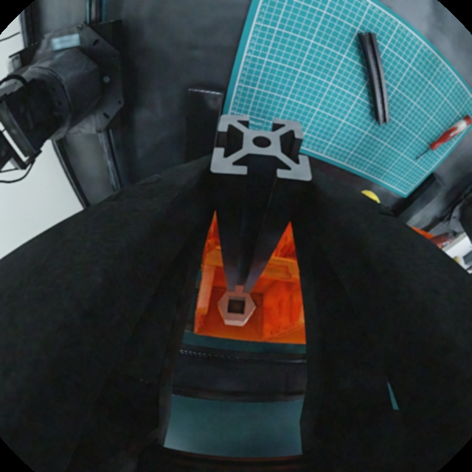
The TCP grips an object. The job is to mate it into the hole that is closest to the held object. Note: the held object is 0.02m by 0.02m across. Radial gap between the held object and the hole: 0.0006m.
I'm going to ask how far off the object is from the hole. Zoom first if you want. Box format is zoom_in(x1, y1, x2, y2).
zoom_in(180, 210, 290, 320)
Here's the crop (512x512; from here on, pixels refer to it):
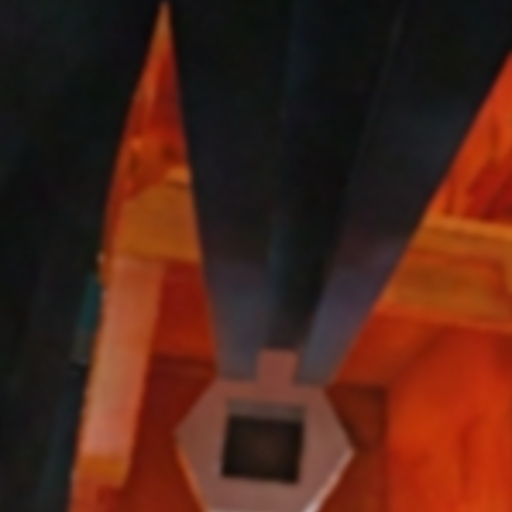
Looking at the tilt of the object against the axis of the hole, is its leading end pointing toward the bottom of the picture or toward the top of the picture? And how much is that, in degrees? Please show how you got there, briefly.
Leading end at (277, 328)
50 mm back along its center line: (291, 246)
If it were straight, that would be at (292, 196)
The difference has a component of 48.0 px toward the bottom of the picture
At about 7.0 px/mm, that's 48.0 / 7.0 = 6.9 mm
Its rear end leans asin(6.9 / 50) = 8° that way, so its leading end points toward the top of the picture
Answer: 8° up
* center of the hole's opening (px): (263, 440)
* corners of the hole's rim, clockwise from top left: (226, 396), (308, 405), (300, 484), (216, 475)
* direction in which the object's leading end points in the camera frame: [-0.02, 0.41, 0.91]
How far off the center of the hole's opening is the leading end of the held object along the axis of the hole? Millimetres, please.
Hard to tell when looking along the axis: about 81 to 107 mm. A look from the side would help.
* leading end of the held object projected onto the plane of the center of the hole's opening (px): (264, 440)
